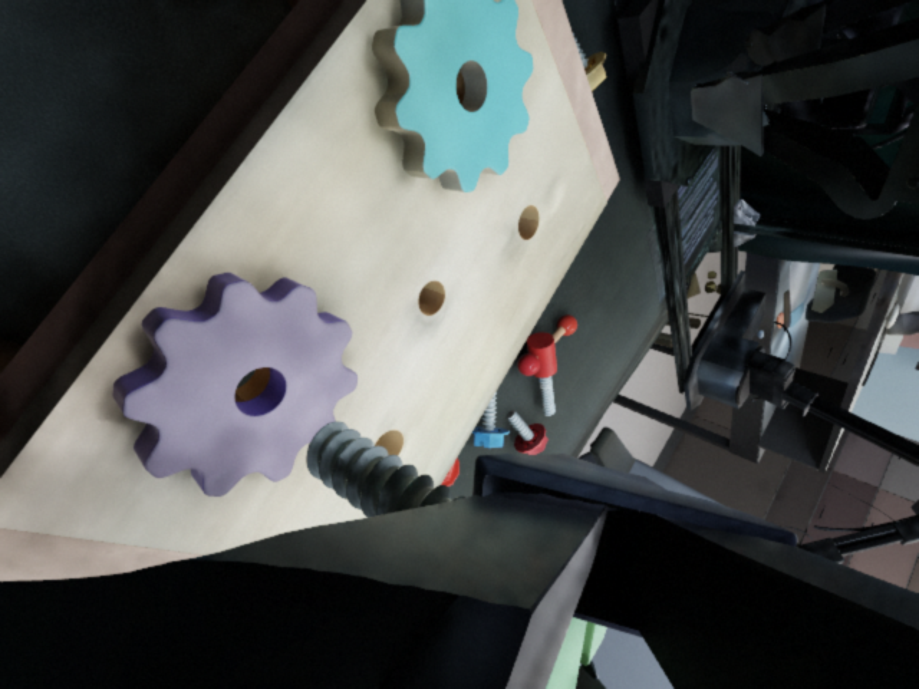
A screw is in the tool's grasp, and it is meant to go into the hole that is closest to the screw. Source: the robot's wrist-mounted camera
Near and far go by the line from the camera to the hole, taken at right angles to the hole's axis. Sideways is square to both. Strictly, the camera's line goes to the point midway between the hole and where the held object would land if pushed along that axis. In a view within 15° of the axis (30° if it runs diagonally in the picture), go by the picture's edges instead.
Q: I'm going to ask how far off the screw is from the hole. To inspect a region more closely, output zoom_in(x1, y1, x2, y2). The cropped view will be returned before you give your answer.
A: zoom_in(180, 270, 450, 540)
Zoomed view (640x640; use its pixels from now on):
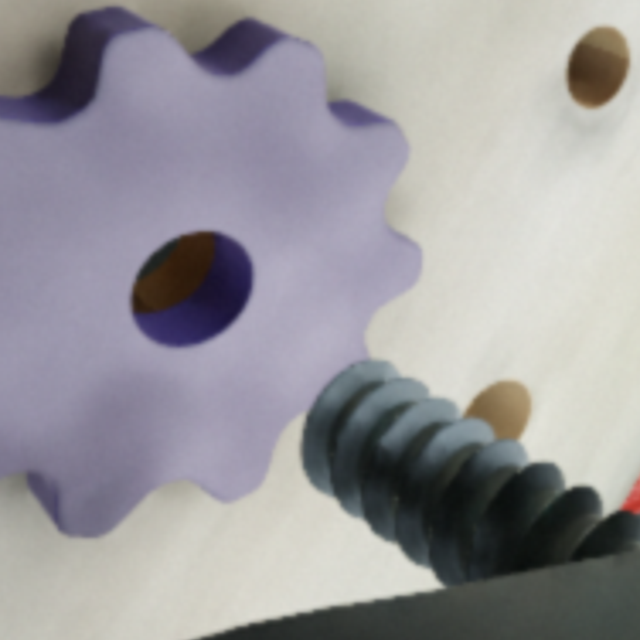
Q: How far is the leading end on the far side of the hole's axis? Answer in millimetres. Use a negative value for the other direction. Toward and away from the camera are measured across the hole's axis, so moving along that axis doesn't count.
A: 3.1
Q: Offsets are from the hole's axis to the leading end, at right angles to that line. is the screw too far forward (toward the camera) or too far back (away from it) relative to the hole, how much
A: too far back, 3.1 mm
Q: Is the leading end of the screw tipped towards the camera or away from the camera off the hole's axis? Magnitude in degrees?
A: Towards, 3°
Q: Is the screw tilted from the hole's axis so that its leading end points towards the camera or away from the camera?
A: Towards
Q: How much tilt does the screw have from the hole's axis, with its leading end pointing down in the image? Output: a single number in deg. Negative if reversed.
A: 4
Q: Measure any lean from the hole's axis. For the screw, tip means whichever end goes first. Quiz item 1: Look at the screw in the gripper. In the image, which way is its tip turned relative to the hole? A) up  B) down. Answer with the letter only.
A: B
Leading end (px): [347, 411]
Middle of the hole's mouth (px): [194, 290]
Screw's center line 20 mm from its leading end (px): [507, 519]
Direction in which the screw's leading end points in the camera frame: [-0.76, -0.29, 0.58]
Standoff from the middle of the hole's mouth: 24.4 mm
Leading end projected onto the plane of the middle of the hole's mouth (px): [218, 303]
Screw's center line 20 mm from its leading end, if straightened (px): [488, 529]
